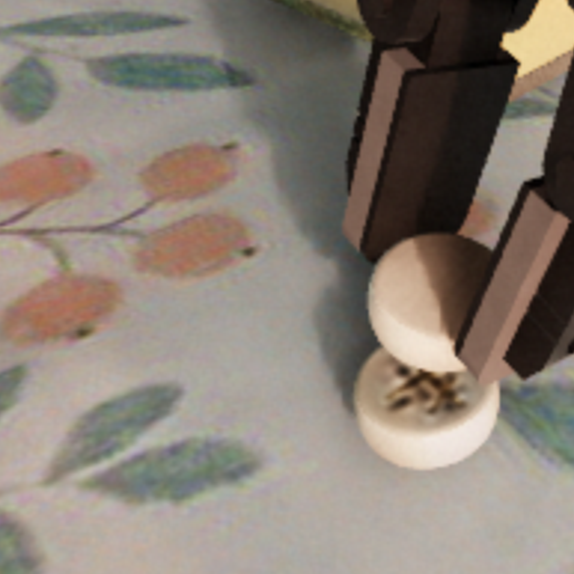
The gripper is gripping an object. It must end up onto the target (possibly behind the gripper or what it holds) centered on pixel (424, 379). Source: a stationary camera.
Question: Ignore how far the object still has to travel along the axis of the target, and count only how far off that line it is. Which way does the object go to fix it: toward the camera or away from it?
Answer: Toward the camera, 9.9 mm.
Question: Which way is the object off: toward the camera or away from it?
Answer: Away from the camera, 9.9 mm.
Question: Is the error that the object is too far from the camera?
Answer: Yes
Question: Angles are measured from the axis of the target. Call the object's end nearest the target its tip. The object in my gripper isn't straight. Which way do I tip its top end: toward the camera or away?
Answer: Away from the camera.
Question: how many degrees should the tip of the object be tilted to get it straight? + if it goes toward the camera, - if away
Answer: +6.9°
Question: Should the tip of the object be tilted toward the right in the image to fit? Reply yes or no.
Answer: yes
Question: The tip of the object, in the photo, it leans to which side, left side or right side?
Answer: left
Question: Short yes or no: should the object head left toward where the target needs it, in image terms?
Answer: Yes
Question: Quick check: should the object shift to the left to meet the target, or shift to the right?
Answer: It should shift to the left.
